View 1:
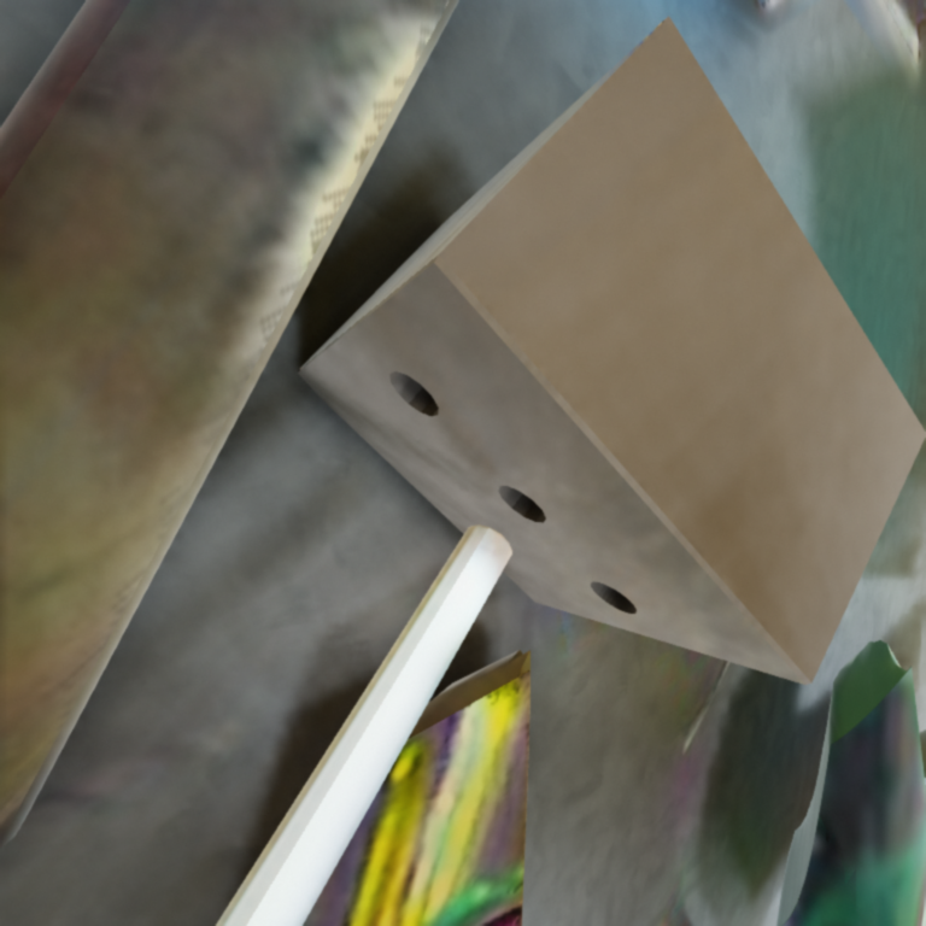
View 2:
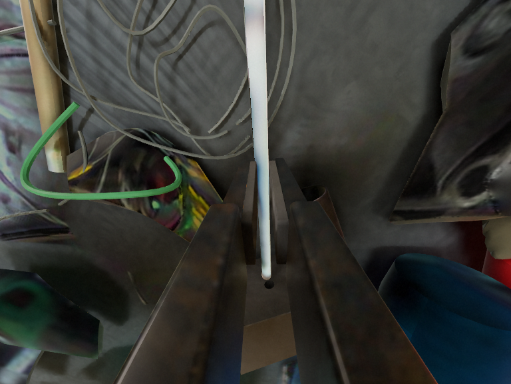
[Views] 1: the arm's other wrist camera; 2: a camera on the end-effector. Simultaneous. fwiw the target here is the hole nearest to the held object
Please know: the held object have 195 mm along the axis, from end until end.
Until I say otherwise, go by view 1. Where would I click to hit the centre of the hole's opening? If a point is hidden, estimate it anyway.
(521,504)
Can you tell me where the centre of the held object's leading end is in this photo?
(491,539)
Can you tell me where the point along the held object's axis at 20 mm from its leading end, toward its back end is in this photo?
(424,651)
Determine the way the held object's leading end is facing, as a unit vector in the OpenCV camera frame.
[0.48, -0.69, 0.54]
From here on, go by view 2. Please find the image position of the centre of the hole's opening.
(269,284)
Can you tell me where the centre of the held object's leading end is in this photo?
(266,276)
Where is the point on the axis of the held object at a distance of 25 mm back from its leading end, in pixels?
(265,256)
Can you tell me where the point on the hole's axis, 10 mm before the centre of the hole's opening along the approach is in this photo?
(268,275)
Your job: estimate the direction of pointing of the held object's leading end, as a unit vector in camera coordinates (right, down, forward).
[0.06, 0.86, 0.50]
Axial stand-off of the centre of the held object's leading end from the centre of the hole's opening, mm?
6.5 mm
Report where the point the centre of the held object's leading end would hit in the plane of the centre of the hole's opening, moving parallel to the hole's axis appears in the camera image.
(267,282)
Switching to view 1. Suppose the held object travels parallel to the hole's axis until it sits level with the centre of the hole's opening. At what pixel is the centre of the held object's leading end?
(514,507)
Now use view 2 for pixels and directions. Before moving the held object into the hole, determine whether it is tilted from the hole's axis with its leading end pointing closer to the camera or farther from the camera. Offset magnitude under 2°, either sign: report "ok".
farther
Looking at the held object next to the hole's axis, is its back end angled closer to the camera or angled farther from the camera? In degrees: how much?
13° closer
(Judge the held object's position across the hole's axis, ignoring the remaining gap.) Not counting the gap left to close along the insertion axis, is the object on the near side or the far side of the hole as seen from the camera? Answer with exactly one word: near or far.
far
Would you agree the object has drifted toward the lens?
No
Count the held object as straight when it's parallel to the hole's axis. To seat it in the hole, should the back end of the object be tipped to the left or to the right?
left
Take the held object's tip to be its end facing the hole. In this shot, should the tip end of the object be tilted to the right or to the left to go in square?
It should be tilted to the right.
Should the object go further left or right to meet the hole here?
right
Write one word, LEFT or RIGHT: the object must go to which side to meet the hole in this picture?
RIGHT
